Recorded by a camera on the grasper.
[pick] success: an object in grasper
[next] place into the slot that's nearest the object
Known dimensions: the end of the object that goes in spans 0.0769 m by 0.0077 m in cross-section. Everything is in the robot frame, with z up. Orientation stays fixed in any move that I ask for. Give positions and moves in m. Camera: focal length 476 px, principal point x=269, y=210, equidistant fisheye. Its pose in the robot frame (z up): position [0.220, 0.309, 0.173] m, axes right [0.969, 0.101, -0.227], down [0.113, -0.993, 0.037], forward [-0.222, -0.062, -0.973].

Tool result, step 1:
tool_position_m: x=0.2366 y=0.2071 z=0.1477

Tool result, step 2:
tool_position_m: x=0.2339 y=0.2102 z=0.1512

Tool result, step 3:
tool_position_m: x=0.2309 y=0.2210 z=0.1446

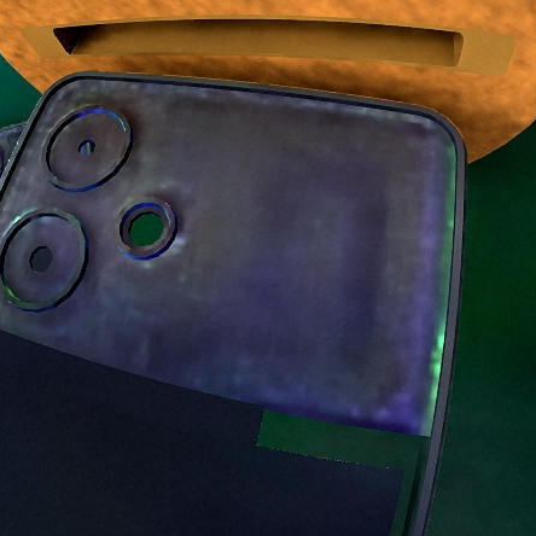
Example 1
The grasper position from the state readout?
x=0.2309 y=0.2210 z=0.1446
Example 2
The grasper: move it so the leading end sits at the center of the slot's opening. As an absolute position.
x=0.2288 y=0.2306 z=0.1459
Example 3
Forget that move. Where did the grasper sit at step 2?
x=0.2339 y=0.2102 z=0.1512
